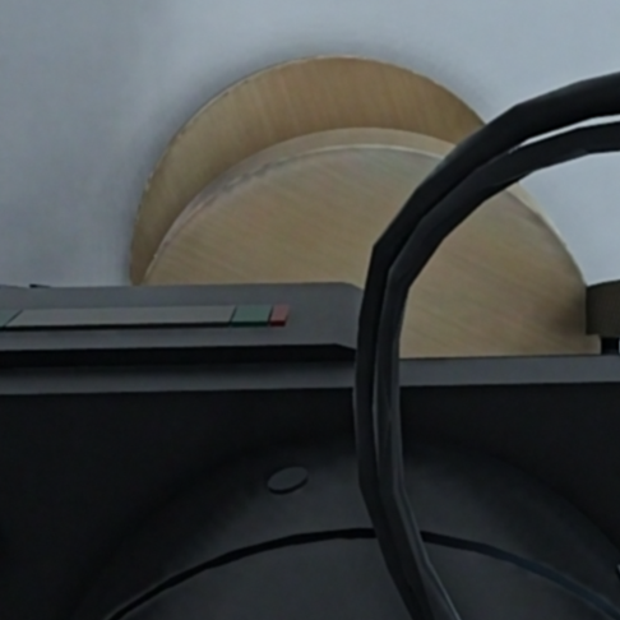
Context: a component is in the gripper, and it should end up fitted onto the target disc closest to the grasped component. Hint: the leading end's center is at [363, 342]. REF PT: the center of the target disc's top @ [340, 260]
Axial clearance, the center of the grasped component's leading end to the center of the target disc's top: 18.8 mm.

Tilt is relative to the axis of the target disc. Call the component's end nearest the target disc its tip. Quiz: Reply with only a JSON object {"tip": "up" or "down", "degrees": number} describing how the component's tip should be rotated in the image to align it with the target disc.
{"tip": "down", "degrees": 10.0}

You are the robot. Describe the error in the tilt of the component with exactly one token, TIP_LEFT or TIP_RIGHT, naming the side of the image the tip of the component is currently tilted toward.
TIP_RIGHT

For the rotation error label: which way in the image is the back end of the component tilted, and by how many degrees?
Left, 11.3°

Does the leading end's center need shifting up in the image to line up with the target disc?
Yes

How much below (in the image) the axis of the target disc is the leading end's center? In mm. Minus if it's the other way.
11.8
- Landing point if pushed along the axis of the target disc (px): [346, 311]
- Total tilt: 15.2°
